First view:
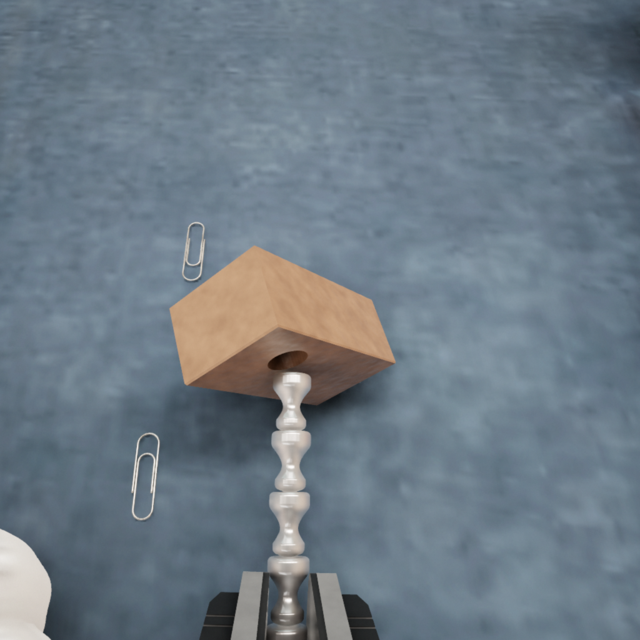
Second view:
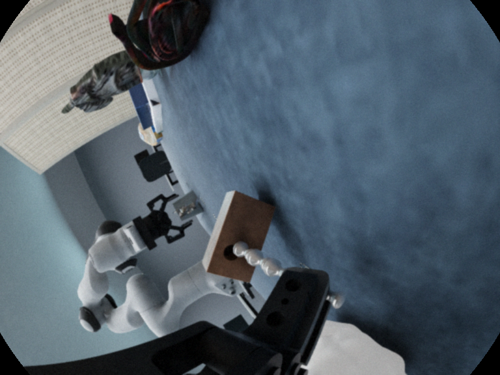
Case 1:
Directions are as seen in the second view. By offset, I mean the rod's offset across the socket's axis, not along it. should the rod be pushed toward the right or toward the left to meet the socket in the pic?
toward the left
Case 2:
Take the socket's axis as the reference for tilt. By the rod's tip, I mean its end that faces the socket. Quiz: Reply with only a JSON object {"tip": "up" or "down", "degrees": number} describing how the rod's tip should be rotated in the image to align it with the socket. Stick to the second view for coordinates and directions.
{"tip": "down", "degrees": 9}
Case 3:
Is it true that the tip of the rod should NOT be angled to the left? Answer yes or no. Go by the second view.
yes
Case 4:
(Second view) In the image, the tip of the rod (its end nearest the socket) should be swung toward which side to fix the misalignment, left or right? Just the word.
right
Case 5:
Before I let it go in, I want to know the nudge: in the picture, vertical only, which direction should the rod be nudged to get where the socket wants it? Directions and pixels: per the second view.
Down
